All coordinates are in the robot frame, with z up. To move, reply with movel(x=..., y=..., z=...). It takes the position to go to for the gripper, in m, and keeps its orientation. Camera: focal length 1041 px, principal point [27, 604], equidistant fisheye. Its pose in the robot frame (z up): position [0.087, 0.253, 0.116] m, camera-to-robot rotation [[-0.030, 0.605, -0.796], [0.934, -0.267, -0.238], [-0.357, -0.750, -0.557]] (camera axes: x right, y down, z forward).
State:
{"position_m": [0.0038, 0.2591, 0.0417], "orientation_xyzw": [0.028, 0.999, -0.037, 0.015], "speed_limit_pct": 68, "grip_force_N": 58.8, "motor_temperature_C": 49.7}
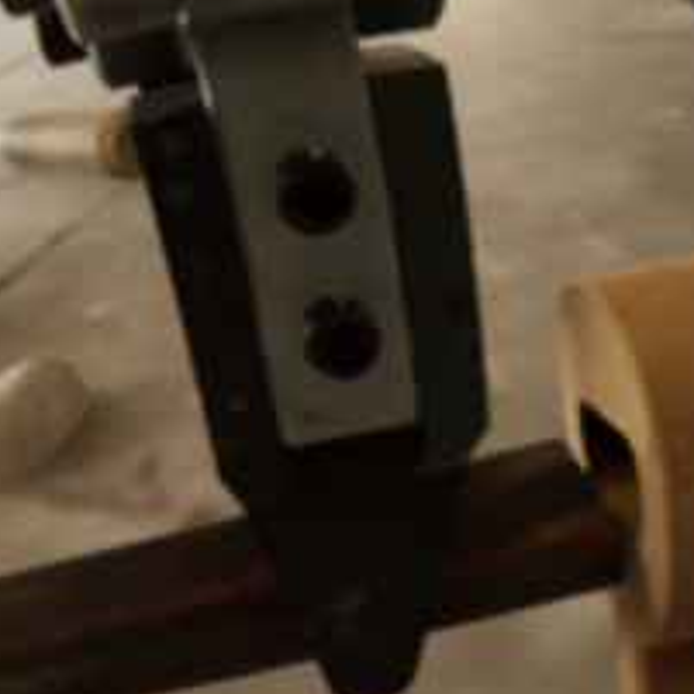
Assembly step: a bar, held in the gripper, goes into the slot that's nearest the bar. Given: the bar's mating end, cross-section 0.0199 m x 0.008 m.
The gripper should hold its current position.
movel(x=0.0038, y=0.2591, z=0.0417)

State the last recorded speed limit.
68%
